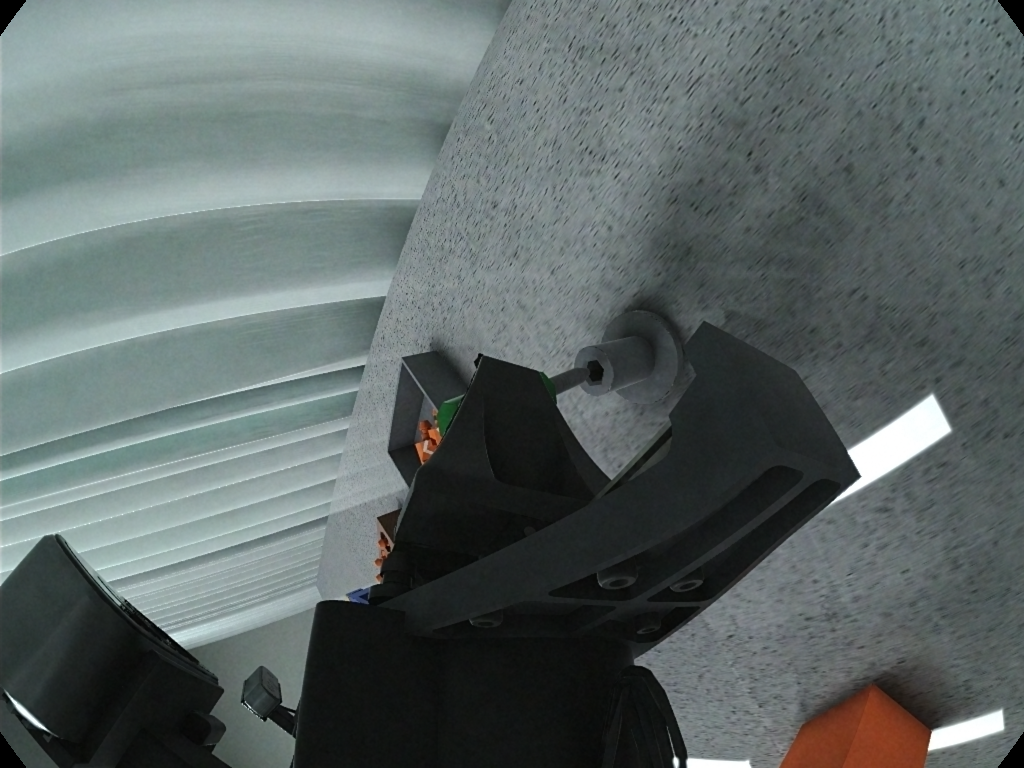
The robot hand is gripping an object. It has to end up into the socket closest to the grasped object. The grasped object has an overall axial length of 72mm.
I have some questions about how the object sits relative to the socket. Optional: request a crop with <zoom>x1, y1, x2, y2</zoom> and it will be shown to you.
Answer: <zoom>530, 320, 630, 420</zoom>
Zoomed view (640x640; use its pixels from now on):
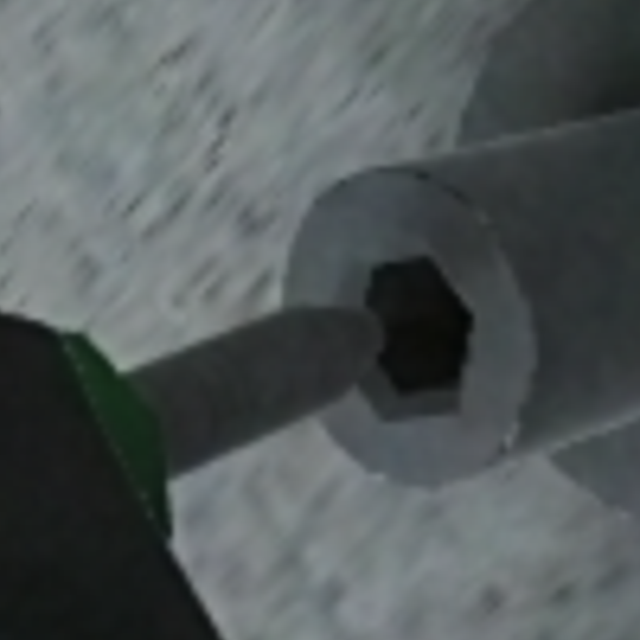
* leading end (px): (367, 331)
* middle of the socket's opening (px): (401, 329)
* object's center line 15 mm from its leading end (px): (233, 389)
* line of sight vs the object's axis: 36°
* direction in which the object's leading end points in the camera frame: [0.68, -0.26, 0.69]
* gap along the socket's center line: 5.5 mm
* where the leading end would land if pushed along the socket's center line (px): (420, 316)

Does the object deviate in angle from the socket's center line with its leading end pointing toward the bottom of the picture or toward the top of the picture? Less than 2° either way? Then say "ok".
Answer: up

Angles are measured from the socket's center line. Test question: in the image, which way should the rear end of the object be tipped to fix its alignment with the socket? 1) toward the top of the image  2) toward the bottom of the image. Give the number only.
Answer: 1

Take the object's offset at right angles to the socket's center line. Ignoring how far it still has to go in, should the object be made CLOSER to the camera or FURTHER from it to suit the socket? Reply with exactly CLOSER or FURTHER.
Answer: FURTHER

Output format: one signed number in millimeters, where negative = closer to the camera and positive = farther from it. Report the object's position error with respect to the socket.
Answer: -1.9

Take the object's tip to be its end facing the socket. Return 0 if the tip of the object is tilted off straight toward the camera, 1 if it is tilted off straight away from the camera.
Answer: 1

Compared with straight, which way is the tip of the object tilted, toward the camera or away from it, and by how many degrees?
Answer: Away from the camera, 6°
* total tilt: 7°
